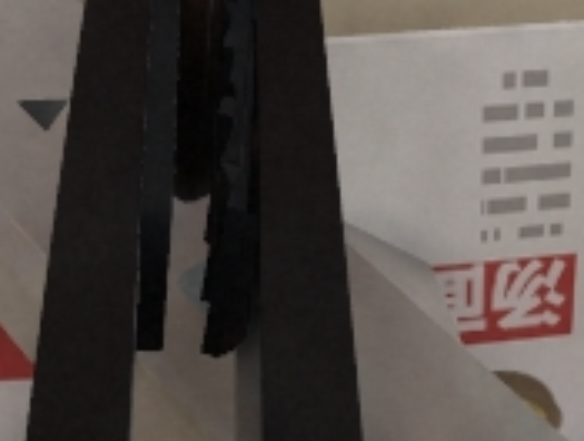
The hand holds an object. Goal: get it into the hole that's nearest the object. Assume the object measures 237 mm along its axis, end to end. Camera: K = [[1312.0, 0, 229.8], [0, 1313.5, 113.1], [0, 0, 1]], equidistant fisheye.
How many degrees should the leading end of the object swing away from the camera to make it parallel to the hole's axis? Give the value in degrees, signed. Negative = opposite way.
7
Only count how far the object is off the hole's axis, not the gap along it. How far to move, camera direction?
3.5 mm away from the camera.
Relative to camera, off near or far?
Near
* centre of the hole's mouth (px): (219, 286)
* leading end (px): (189, 184)
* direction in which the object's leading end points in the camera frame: [-0.08, 0.82, 0.56]
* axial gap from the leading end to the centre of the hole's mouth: 22.5 mm
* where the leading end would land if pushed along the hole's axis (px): (177, 301)
